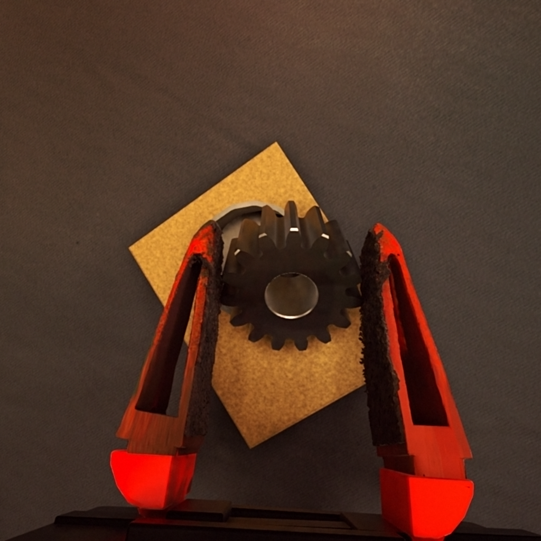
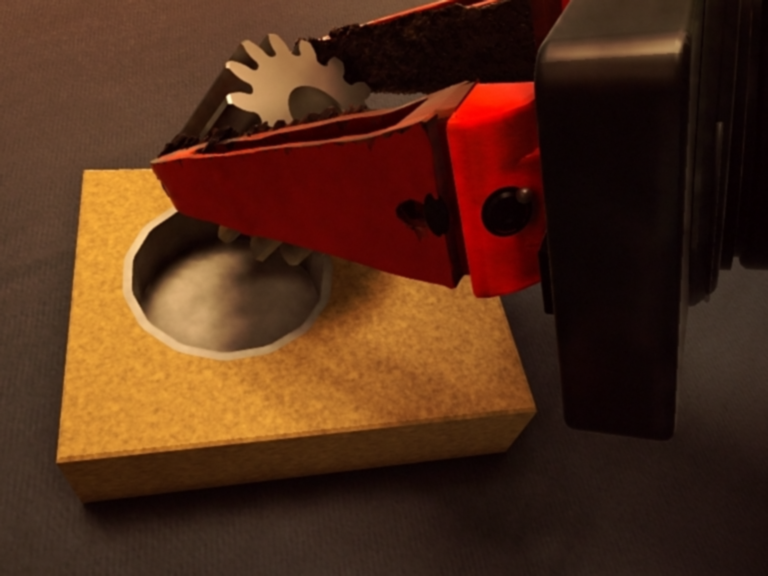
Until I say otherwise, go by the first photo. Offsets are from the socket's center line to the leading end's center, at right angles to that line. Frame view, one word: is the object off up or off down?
up
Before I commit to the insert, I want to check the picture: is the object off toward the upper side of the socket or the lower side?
It's off toward the upper side in the picture.
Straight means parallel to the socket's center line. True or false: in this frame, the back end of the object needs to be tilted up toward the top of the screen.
True
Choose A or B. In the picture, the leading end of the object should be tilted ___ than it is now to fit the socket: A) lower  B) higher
A
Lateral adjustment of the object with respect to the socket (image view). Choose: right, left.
Left
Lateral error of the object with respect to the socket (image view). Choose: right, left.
Right
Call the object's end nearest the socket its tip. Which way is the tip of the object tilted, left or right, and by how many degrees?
Left, 8 degrees
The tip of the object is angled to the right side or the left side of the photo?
It is angled to the left side.
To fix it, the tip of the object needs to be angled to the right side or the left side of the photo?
It needs to be angled to the right side.
